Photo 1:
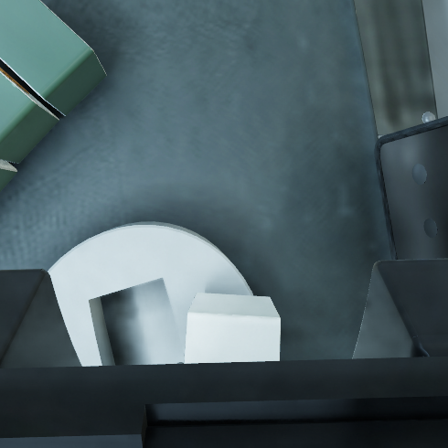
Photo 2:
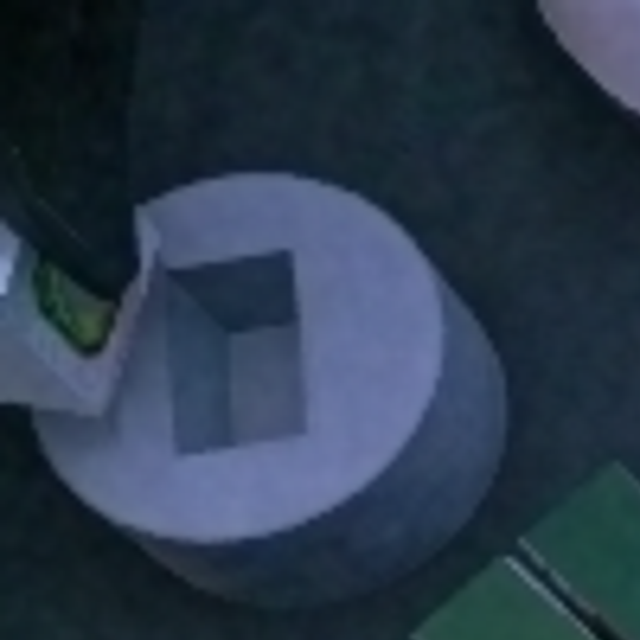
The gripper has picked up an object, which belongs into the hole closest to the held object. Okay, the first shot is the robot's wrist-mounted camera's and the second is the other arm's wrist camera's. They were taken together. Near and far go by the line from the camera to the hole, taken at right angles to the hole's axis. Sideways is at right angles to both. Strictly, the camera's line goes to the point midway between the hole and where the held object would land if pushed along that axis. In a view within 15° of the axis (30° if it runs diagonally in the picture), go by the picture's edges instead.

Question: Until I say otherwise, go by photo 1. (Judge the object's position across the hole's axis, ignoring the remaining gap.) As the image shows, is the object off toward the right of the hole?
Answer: Yes
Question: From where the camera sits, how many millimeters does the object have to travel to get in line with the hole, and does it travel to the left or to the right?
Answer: 25.1 mm, to the left
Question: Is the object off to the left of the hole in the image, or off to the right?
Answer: It's off to the right.
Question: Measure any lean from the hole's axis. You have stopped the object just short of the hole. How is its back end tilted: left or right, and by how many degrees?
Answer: Left, 5°
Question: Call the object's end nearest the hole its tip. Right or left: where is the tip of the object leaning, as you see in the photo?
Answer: right
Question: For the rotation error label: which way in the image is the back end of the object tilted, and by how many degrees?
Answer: Left, 5°
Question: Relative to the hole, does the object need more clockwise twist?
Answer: No.
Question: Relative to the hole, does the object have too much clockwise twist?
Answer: Yes.
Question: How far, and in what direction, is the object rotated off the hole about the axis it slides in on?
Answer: 19 degrees clockwise
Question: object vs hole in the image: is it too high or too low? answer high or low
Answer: low
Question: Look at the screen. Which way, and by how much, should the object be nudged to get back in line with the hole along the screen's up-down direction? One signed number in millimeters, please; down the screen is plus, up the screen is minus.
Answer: -0.9 mm
